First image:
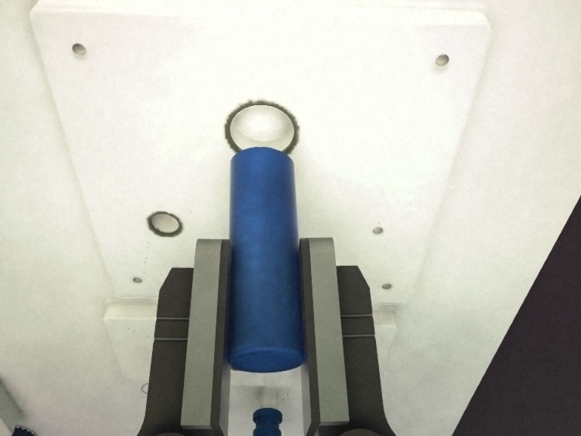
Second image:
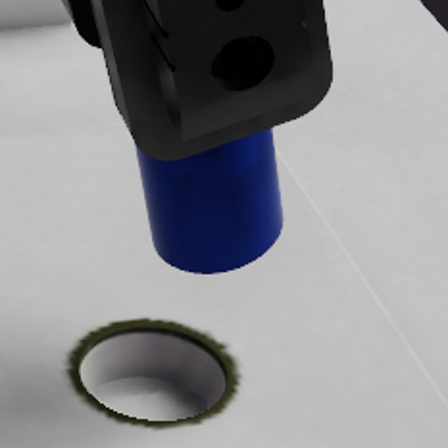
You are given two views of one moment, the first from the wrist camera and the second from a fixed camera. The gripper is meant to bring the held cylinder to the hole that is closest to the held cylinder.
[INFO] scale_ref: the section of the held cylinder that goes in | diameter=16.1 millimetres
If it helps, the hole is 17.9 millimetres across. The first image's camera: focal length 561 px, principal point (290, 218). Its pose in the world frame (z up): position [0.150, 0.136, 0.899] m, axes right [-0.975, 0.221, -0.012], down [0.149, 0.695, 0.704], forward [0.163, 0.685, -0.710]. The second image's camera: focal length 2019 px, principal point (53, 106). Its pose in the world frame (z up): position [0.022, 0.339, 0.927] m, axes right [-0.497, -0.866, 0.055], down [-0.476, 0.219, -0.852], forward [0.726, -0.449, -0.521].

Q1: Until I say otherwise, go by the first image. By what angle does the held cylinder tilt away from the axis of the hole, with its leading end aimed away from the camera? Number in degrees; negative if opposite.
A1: -14
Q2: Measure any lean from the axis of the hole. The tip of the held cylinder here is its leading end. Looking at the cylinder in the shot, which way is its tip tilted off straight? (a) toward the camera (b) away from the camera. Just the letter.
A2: a
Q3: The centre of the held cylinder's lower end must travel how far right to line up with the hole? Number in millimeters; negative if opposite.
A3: -0.8
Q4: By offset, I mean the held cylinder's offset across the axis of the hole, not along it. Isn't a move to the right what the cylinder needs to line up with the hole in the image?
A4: No
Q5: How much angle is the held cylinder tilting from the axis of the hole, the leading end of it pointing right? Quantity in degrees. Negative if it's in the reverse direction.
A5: -4
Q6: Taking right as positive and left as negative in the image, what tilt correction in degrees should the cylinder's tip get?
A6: 4°
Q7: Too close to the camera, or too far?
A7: Too close.
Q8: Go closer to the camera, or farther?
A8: Farther.
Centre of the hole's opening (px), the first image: (261, 132)
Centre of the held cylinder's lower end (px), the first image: (262, 164)
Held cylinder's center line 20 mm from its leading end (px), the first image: (263, 235)
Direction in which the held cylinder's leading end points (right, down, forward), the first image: [-0.04, -0.86, 0.52]
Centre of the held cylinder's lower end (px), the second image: (218, 231)
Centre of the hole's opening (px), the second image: (153, 371)
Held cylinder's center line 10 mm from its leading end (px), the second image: (208, 166)
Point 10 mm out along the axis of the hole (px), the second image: (159, 305)
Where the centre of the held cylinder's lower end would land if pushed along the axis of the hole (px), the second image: (201, 371)
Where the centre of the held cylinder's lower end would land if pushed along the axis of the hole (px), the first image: (266, 115)
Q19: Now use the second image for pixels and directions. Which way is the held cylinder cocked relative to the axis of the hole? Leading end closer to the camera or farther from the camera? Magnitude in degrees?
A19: 9° farther
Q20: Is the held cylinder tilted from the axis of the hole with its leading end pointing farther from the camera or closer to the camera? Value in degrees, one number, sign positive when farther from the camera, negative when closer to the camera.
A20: 9
